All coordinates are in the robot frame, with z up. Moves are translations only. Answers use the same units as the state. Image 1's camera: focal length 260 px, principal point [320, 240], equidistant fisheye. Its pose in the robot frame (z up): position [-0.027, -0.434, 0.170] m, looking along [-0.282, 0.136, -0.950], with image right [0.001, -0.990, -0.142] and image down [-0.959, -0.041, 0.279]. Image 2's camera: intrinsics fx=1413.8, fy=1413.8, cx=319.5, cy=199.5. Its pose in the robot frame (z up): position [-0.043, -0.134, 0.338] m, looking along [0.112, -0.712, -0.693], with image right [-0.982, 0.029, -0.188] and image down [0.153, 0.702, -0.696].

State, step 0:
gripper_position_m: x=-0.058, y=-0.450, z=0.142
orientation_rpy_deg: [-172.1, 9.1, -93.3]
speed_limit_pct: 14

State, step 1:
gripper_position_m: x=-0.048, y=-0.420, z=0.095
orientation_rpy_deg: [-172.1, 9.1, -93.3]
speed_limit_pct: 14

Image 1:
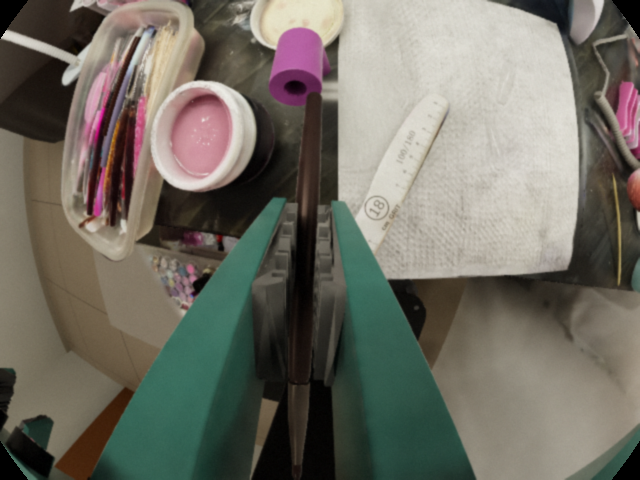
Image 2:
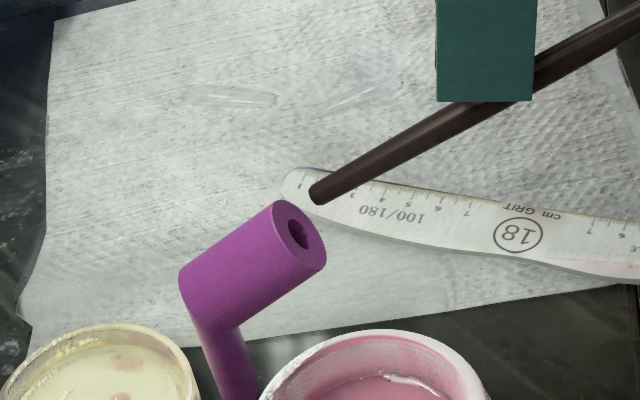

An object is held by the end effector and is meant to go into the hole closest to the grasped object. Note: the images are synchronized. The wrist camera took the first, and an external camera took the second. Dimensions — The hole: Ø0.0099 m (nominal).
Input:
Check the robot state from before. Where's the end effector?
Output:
x=-0.048, y=-0.420, z=0.095
